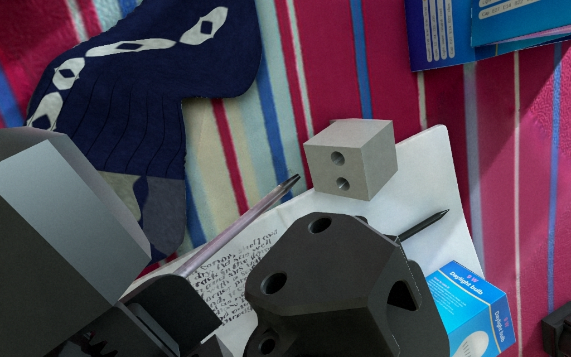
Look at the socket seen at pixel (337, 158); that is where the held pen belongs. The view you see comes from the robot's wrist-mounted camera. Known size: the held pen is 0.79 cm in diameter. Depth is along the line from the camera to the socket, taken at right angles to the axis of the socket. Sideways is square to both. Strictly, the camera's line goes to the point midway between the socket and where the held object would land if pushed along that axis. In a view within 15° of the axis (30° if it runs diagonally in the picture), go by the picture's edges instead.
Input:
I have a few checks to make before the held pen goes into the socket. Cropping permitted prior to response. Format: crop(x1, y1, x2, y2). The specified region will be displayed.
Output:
crop(260, 120, 380, 240)
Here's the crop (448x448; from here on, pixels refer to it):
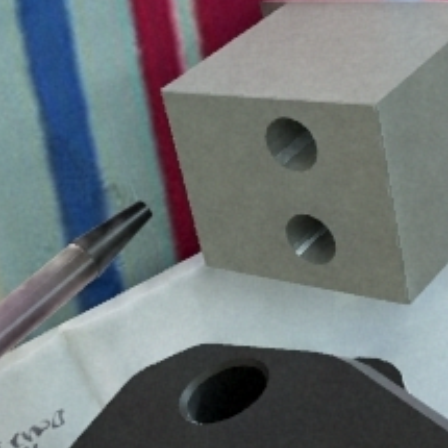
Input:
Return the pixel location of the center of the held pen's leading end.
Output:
[147, 206]
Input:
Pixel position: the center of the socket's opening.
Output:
[291, 144]
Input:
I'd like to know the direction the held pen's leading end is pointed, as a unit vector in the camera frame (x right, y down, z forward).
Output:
[0.70, -0.57, 0.42]
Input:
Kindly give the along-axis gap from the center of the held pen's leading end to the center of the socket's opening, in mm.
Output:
27 mm
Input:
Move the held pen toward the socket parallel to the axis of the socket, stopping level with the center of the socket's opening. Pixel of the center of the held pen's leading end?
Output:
[231, 141]
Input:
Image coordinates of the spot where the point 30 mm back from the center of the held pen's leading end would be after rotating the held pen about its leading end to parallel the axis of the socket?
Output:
[38, 290]
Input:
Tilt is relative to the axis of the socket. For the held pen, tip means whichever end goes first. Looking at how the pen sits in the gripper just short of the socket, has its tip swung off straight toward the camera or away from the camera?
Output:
Its tip has swung 11° toward the camera.
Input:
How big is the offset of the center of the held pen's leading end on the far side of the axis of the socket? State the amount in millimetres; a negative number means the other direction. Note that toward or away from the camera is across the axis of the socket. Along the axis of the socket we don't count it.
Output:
12
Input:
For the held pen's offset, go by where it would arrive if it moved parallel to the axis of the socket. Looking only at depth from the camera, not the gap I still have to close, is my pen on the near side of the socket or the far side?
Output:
It's on the far side.
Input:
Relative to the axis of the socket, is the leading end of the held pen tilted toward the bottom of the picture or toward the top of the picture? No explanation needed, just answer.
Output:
Up
